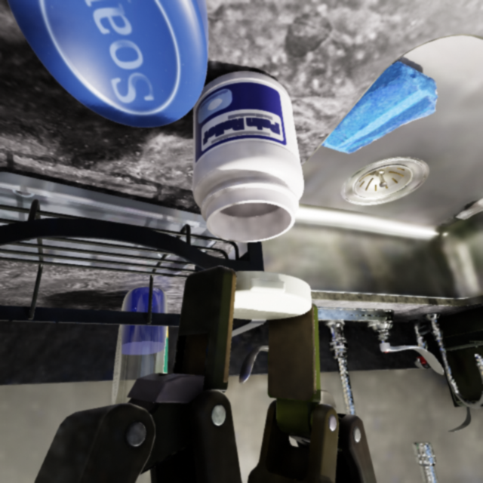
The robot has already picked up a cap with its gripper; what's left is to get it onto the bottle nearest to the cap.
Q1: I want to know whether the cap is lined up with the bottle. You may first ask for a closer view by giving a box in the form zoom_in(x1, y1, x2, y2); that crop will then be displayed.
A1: zoom_in(170, 160, 360, 350)
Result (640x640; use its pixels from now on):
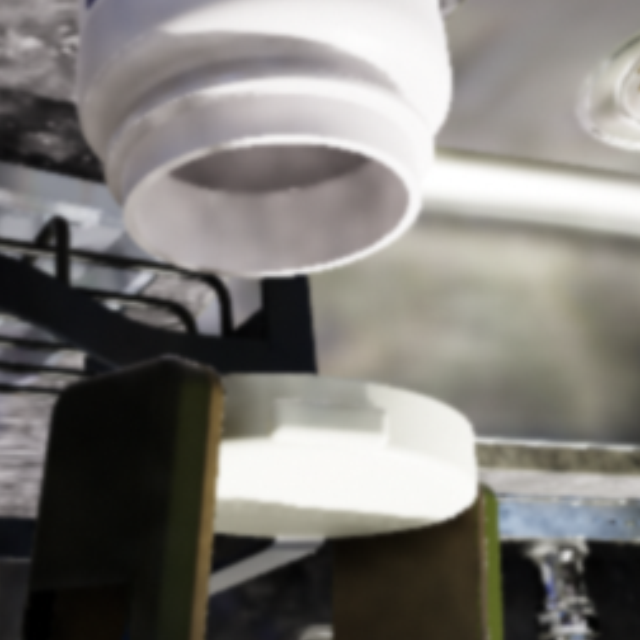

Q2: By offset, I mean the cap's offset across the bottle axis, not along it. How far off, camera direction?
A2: 2.7 mm too far from the camera.

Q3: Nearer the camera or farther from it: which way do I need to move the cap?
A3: Nearer the camera.

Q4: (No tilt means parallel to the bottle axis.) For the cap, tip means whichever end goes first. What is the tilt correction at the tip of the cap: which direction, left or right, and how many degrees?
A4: Left, 5°

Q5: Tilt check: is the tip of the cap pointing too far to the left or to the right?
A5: right

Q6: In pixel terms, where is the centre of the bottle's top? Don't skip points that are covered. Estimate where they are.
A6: (272,215)

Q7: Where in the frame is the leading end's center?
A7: (284,434)

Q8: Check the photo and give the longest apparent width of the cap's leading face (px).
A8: 373 px

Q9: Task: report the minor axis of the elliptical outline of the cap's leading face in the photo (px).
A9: 109 px

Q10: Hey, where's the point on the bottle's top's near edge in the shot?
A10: (266,136)

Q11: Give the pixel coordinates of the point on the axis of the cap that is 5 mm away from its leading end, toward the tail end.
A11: (283,476)

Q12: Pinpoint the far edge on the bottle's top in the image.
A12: (276,277)

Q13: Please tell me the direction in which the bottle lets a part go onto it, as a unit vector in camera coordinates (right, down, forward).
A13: [-0.06, -0.91, 0.42]

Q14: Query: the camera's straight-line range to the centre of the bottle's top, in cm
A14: 14.3 cm

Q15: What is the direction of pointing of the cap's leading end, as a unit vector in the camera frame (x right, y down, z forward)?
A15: [0.03, -0.91, 0.41]

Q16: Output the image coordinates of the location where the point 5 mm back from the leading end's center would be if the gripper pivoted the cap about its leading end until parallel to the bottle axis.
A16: (287,476)

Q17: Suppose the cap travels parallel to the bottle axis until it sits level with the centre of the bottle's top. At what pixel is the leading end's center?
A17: (268,225)
